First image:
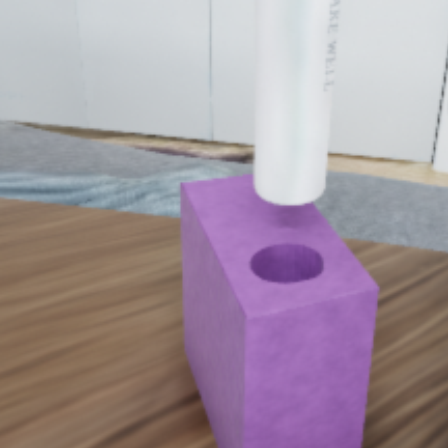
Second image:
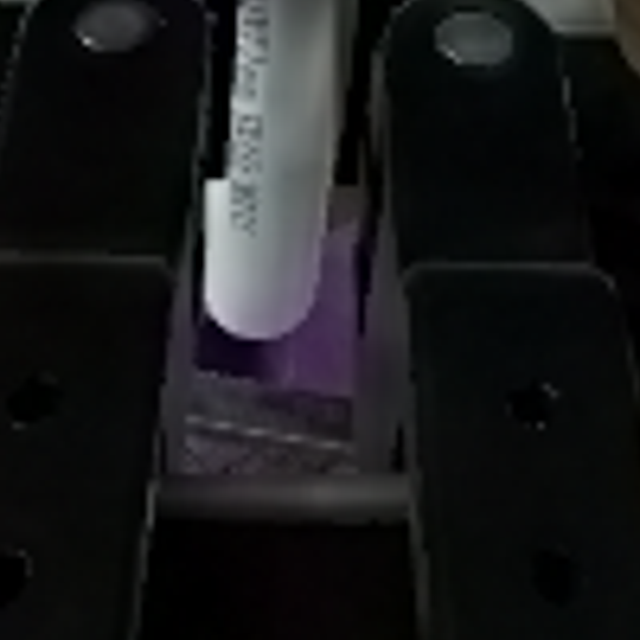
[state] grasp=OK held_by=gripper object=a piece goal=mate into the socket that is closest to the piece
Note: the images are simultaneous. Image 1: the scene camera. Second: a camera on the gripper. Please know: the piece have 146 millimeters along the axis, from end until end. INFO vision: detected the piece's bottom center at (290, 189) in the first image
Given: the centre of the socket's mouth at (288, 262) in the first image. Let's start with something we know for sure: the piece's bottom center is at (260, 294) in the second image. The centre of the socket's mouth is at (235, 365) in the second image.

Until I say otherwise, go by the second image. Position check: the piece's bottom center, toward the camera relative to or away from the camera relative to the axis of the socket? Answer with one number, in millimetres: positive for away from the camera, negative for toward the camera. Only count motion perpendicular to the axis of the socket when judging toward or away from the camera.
0.8

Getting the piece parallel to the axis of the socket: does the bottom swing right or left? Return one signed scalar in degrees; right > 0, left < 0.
-3.1
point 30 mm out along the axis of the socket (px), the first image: (294, 131)
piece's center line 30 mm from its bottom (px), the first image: (295, 48)
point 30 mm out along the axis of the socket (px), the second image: (257, 237)
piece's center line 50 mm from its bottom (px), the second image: (280, 36)
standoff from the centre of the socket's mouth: 16.5 mm
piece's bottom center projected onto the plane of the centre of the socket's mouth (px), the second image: (247, 361)
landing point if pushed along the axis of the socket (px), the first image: (286, 258)

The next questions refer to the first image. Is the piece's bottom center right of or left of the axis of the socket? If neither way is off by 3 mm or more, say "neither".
neither
